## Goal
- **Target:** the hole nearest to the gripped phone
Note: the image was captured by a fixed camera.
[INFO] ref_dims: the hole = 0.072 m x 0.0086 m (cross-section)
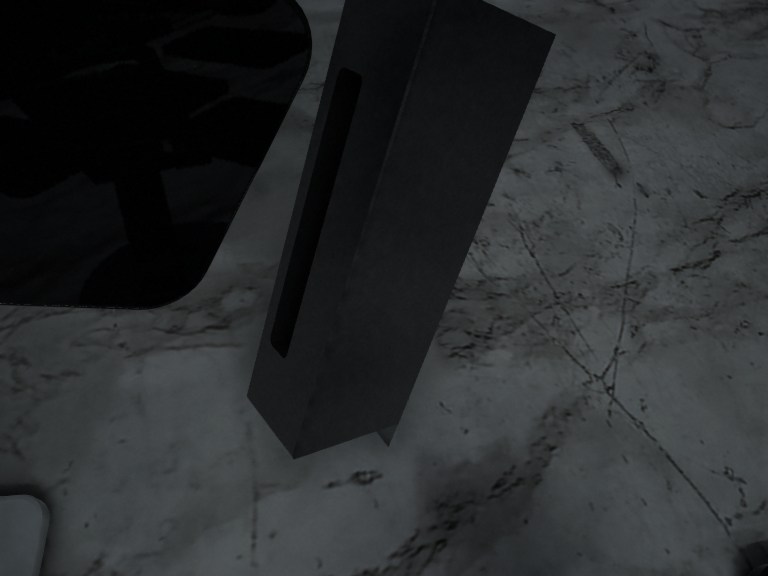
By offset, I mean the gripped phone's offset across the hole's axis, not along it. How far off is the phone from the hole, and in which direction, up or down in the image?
11 mm up
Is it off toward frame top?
Yes
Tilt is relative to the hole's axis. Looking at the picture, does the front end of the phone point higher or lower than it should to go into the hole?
lower
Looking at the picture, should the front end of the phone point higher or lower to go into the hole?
higher
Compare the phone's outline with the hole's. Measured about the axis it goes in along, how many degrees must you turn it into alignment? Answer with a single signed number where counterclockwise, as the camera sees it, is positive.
+8 degrees
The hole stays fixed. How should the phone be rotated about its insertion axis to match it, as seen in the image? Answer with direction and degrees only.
counterclockwise 8 degrees
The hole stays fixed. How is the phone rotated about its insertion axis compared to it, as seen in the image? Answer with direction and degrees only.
clockwise 8 degrees
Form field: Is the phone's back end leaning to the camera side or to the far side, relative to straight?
The back end leans 7° to the camera side.
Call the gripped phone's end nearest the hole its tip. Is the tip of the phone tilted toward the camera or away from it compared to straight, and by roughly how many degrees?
Away from the camera, 7°
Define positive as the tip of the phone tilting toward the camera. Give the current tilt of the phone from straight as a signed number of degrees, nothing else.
-7
